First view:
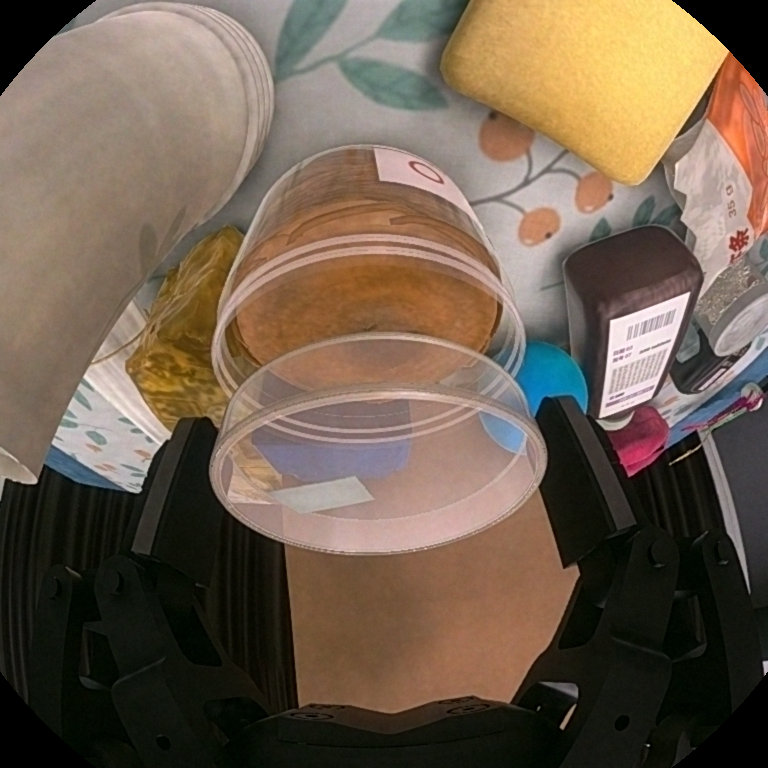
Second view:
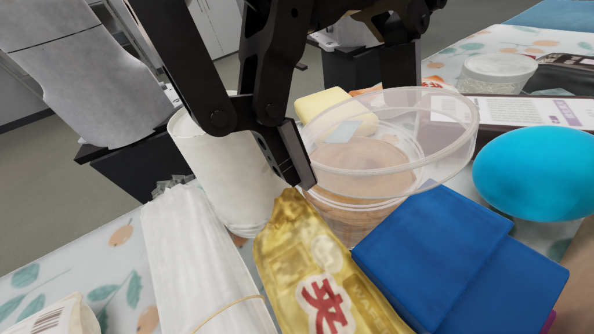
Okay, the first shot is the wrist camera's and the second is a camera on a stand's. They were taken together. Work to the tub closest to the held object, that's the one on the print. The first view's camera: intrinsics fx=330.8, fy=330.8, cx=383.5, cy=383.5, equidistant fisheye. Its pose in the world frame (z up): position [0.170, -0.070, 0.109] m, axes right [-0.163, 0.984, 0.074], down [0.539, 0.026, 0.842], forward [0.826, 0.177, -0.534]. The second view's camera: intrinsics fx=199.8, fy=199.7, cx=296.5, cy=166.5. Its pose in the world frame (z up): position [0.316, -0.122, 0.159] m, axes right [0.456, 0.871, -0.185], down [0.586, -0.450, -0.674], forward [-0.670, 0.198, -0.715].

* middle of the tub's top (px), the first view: (370, 383)
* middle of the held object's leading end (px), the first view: (378, 460)
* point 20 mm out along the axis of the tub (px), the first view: (375, 457)
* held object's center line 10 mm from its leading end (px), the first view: (379, 492)
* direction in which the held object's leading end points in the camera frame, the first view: [-0.06, -0.69, 0.72]
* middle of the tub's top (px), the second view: (354, 153)
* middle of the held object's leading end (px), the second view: (375, 143)
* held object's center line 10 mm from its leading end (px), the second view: (373, 128)
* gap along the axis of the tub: 16 mm
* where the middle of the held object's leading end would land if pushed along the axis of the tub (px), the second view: (372, 163)
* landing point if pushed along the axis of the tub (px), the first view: (374, 408)

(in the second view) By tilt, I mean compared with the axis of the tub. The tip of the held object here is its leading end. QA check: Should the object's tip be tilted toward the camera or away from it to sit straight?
The tip should be tilted 8° away from the camera.

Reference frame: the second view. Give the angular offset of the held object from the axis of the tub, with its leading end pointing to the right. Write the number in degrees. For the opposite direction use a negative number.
11

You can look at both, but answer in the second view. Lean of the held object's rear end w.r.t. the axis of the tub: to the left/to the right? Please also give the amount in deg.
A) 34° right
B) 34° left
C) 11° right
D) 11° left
D

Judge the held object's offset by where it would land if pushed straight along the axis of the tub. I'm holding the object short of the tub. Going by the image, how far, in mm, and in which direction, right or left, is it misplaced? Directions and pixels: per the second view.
11 mm, right

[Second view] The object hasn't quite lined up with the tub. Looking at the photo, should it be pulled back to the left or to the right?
It should be pulled back to the left.

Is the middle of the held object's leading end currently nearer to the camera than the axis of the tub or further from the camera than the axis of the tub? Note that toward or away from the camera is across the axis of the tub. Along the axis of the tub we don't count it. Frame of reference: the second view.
nearer

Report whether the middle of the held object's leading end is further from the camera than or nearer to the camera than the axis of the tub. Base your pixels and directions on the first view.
further

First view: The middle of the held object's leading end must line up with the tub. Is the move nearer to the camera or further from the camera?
nearer
